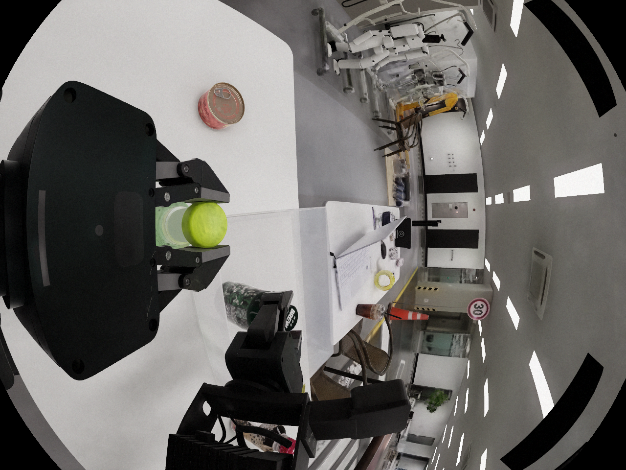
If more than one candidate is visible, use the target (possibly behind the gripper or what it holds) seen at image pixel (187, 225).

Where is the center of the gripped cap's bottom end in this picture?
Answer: [201, 224]
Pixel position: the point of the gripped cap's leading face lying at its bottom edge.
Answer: [202, 247]
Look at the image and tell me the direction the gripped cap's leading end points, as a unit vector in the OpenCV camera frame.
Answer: [-0.82, -0.02, 0.57]
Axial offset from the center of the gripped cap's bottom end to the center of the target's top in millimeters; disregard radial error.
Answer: 25.3 mm
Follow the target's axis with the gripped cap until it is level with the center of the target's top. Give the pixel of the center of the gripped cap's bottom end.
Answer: [185, 225]
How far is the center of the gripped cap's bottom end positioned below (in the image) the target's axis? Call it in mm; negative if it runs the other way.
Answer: 0.2
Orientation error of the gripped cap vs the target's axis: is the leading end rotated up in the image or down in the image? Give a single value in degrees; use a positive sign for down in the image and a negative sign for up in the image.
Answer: 0
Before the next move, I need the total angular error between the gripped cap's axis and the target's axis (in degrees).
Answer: 2 degrees
